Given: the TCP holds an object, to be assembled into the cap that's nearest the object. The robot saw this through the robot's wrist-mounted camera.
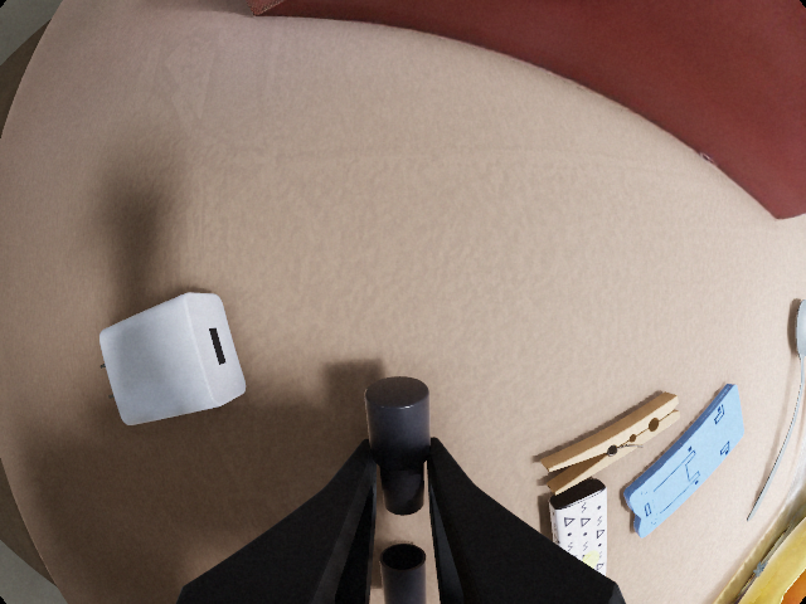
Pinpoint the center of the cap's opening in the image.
(402, 556)

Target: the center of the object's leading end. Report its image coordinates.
(403, 500)

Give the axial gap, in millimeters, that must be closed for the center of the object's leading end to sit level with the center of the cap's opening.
30 mm

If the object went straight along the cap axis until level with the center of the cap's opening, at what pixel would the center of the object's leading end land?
(407, 564)

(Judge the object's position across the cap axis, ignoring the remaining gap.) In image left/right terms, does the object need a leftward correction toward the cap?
Yes

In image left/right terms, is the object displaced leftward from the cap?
No

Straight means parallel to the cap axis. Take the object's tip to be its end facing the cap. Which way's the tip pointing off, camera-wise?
Away from the camera.

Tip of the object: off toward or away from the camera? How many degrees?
Away, 14°

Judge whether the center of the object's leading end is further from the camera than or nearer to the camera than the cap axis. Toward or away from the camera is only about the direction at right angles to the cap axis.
nearer
